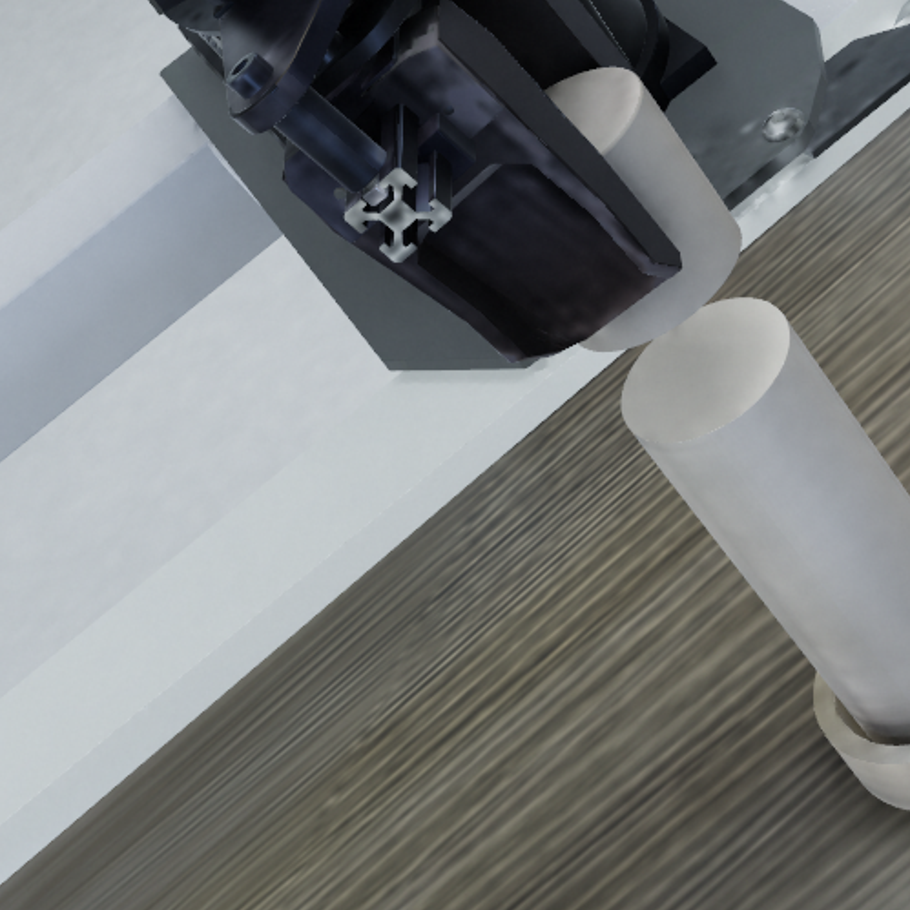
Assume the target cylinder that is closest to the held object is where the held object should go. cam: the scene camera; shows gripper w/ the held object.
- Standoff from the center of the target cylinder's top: 18.3 mm
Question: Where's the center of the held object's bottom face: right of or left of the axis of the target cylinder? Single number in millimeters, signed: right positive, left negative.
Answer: 1.8
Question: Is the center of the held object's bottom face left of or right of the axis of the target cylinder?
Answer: Right
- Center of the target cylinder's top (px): (703, 368)
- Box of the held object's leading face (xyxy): [569, 211, 741, 352]
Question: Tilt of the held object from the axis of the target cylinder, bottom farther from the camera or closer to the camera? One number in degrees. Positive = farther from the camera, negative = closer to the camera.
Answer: -5
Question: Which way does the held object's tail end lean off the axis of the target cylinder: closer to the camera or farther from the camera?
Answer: Farther
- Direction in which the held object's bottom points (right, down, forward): [0.53, 0.70, 0.49]
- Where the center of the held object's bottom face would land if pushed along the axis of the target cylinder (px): (713, 361)
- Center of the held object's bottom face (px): (654, 280)
